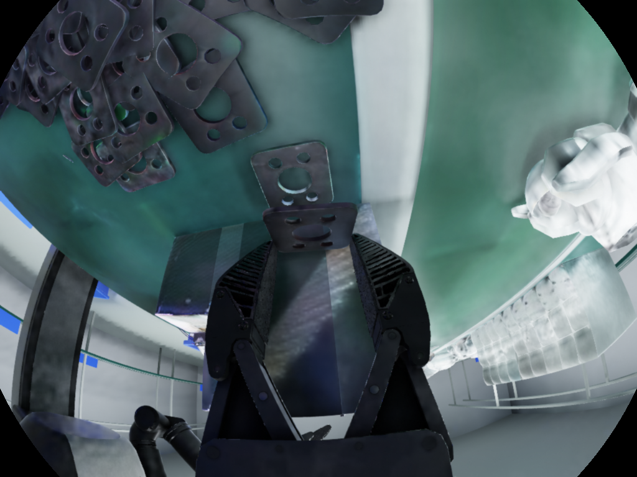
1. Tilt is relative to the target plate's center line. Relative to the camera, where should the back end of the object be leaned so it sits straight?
Toward the camera
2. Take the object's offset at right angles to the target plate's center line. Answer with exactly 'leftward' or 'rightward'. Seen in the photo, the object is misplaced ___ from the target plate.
rightward
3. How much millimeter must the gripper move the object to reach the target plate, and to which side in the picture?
9.7 mm to the left
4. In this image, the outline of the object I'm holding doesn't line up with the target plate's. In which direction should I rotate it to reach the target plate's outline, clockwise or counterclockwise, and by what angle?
Counterclockwise, 7°.
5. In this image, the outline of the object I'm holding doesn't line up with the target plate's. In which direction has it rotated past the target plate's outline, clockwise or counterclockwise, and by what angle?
Clockwise, 7°.
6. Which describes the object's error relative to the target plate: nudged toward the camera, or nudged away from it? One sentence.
It's nudged away from the camera.
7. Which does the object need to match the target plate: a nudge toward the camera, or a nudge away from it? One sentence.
It needs a nudge toward the camera.
